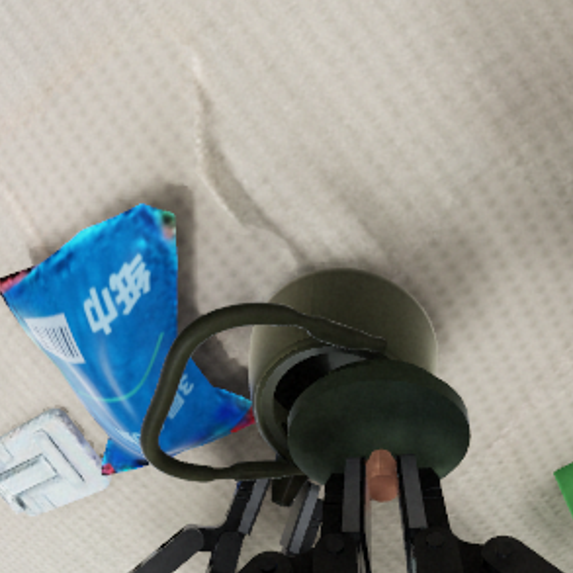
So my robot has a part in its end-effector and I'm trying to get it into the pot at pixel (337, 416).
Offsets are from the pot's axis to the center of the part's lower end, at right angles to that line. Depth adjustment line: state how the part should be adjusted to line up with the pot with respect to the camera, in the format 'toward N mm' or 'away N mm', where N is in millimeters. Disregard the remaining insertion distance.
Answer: away 20.7 mm
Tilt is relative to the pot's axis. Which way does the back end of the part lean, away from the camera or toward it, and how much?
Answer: Away from the camera, 13 degrees.
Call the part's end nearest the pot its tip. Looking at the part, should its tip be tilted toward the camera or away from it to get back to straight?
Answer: away
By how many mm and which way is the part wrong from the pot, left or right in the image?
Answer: 16.3 mm right
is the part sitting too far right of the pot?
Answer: yes
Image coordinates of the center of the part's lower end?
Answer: [377, 415]
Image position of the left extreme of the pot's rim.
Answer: [259, 412]
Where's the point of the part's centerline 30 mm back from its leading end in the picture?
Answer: [381, 480]
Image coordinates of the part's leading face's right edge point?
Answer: [451, 415]
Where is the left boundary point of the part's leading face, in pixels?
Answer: [302, 413]
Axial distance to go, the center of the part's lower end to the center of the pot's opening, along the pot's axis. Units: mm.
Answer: 27.4 mm
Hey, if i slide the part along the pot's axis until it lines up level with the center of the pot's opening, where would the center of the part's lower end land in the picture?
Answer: [377, 377]
